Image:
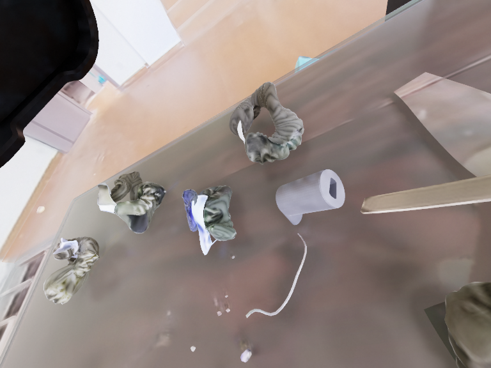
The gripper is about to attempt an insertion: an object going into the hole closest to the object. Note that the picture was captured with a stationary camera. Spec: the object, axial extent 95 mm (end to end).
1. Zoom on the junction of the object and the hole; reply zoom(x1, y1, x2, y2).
zoom(310, 130, 490, 310)
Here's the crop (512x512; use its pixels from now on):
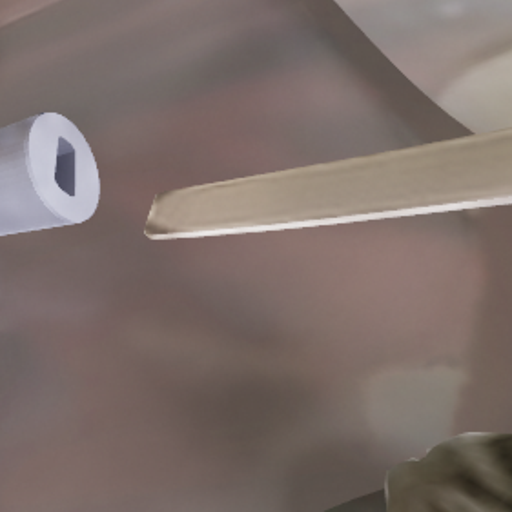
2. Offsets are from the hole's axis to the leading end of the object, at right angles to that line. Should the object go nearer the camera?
No
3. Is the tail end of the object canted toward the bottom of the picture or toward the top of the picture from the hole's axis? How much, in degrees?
0°
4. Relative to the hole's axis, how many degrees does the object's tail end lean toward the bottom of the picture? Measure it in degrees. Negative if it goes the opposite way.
0
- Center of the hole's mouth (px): [65, 165]
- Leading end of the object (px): [143, 219]
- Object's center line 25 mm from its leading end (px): [453, 172]
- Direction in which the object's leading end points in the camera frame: [-0.52, 0.27, 0.81]
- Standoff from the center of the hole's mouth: 9.4 mm
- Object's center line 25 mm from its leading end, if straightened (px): [453, 173]
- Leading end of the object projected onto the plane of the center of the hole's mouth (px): [73, 229]
